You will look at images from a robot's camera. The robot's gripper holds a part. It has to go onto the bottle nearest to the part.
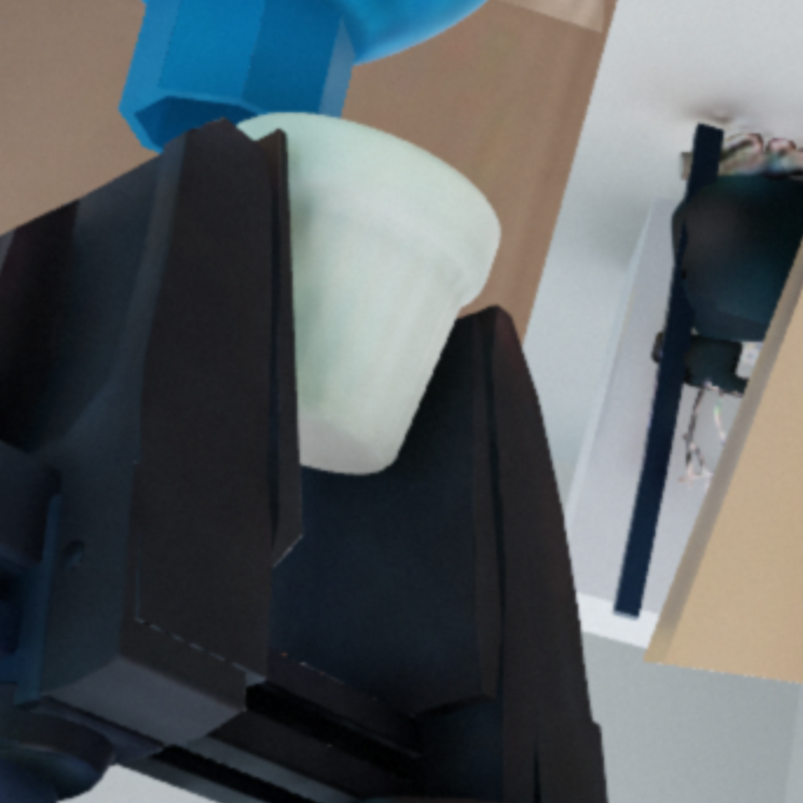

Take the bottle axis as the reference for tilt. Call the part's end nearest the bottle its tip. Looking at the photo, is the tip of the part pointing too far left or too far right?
It's pointing too far right.
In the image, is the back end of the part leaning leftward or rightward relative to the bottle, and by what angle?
Leftward, 6.4°
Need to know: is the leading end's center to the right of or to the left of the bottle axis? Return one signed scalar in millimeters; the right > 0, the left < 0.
13.5
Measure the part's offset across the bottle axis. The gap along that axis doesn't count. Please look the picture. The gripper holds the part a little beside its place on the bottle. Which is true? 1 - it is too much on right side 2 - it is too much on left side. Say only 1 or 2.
1
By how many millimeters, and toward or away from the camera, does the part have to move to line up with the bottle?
11.5 mm away from the camera.
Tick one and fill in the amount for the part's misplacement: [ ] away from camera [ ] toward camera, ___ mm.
Toward camera, 11.5 mm
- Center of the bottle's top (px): x=224, y=140
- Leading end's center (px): x=364, y=186
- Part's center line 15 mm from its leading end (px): x=309, y=338
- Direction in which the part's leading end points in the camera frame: [0.31, -0.90, 0.30]
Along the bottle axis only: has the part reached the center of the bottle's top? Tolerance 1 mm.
No
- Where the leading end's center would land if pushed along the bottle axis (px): x=377, y=128
